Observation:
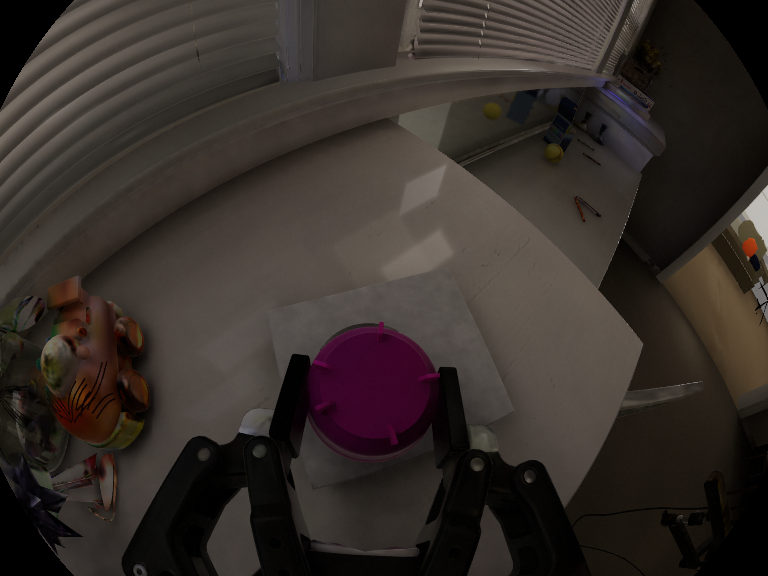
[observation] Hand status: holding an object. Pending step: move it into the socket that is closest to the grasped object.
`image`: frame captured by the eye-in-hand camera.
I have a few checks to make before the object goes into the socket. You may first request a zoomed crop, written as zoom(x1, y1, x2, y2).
zoom(240, 290, 490, 540)
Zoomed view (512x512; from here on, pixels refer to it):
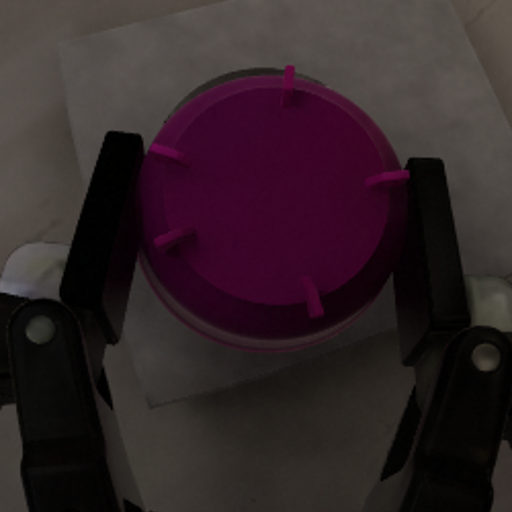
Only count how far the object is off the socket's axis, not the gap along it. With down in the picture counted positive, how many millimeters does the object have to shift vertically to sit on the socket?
-14.9 mm
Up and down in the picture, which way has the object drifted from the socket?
Down
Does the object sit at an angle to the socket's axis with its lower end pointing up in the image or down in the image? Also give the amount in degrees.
1 degree down
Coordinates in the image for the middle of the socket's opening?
[267, 177]
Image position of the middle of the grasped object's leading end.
[267, 220]
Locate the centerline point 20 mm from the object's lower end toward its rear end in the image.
[273, 204]
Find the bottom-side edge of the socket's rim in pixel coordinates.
[266, 296]
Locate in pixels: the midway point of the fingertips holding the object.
[273, 161]
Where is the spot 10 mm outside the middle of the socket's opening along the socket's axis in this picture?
[270, 169]
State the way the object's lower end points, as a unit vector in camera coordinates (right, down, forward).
[-0.10, 0.51, 0.86]
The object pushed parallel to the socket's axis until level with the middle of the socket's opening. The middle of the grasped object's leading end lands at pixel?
[260, 232]
